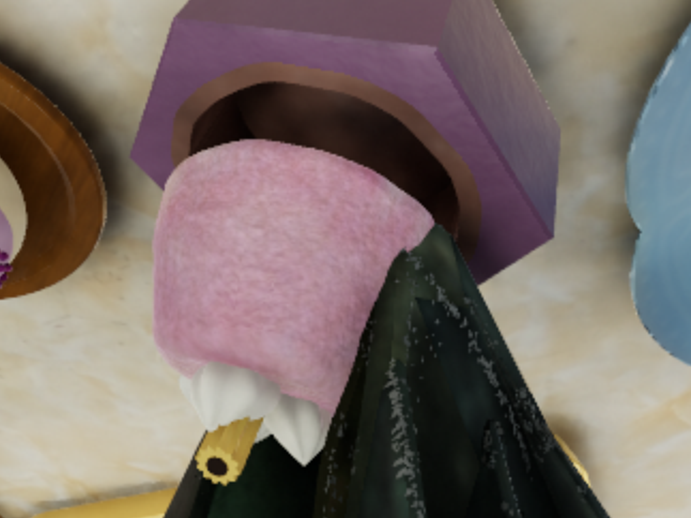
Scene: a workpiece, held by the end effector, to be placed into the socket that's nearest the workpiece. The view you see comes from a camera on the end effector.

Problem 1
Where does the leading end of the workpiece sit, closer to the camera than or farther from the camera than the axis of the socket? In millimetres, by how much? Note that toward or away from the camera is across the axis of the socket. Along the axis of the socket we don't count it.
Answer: closer, 3.2 mm

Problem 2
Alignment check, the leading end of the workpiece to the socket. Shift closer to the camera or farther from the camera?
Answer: farther

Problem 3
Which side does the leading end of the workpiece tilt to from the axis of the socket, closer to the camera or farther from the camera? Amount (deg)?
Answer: closer, 8 deg

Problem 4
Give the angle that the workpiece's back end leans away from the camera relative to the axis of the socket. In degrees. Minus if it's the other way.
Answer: 8

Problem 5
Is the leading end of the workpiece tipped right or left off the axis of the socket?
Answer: left
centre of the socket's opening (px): x=318, y=195
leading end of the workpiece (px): x=306, y=217
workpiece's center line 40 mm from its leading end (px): x=244, y=434
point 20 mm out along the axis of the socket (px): x=285, y=272
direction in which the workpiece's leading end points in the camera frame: [0.23, -0.78, 0.57]
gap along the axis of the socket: 8.7 mm
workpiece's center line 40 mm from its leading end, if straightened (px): x=221, y=416
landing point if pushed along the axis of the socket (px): x=320, y=185
